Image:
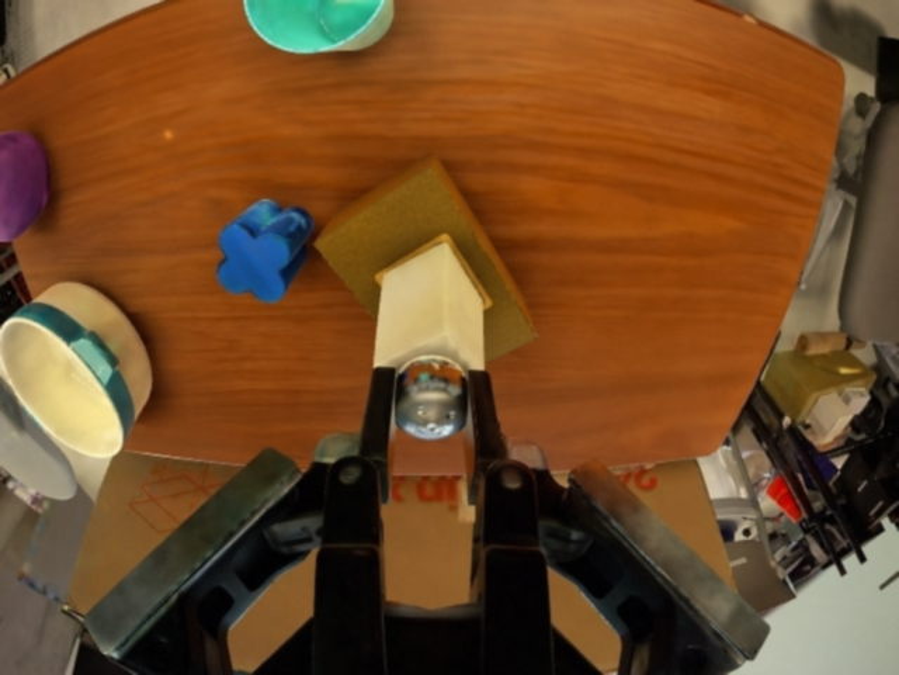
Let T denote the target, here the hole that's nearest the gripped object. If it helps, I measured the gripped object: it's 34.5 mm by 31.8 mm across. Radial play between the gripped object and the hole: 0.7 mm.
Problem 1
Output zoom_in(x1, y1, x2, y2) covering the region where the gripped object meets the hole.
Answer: zoom_in(270, 180, 590, 500)
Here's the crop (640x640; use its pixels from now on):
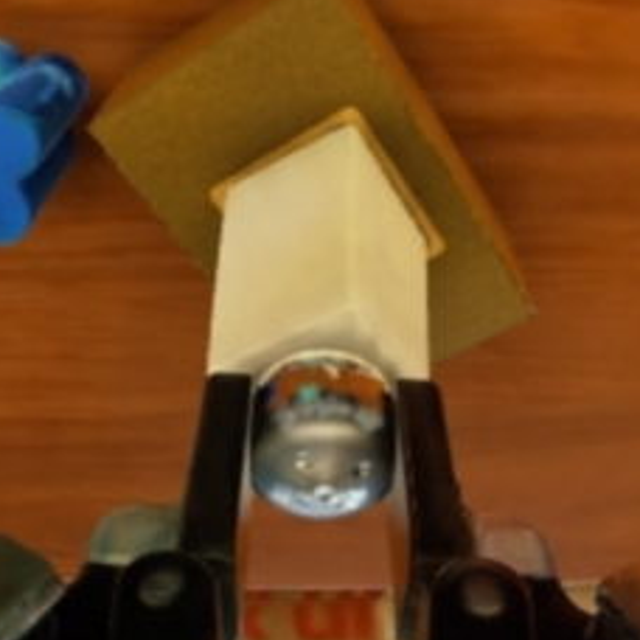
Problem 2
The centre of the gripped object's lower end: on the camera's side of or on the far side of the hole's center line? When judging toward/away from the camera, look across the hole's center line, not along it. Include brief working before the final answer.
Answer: Leading end at [327, 214], hole at [329, 220]
Gap along the axis ≈ 2.2 mm
Pushed straight in, it lands at [328, 209]
Its miss has a component of 11.1 px towards the camera
Scale that way ≈ 4.0 px/mm
Offset = 11.1 / 4.0 = 2.8 mm
So: Camera's side
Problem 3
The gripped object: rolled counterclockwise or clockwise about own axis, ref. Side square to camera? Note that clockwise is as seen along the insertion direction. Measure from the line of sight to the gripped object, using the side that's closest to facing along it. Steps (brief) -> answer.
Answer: Across its leading end, its midline runs from [267, 244] to [391, 182]
Square to the camera, that would run from [255, 212] to [400, 216]
So it's rolled about 32° counterclockwise
So: Counterclockwise
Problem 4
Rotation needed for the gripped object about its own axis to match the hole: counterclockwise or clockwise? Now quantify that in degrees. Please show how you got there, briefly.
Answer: Across its leading end, its midline runs from [267, 244] to [391, 182]
Matched to the hole, that would run from [268, 246] to [390, 180]
So it's rolled about 2° clockwise
So: Counterclockwise, 2°
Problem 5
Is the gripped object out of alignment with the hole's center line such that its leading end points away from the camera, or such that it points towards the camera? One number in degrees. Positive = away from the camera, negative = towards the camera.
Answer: -4
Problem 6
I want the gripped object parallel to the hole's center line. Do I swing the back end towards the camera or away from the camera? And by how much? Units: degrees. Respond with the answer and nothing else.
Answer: Towards, 4°
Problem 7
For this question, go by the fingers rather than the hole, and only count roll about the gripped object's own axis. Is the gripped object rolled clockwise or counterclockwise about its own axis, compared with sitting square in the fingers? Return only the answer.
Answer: Counterclockwise
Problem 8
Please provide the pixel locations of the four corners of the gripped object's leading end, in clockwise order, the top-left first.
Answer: [223, 187], [351, 119], [428, 241], [307, 298]
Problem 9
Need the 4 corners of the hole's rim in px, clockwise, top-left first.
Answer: [221, 196], [350, 119], [433, 245], [310, 310]
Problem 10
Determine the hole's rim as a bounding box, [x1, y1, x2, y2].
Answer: [221, 119, 433, 310]
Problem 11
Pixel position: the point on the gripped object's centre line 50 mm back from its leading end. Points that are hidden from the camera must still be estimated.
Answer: [324, 365]
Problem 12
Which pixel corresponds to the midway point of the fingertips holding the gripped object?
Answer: [322, 420]
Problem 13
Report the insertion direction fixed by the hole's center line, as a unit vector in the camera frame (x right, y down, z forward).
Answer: [-0.02, -0.56, 0.83]
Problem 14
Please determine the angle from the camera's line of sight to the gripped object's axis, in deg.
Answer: 31°
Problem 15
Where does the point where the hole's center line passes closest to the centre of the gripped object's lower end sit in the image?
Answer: [329, 225]
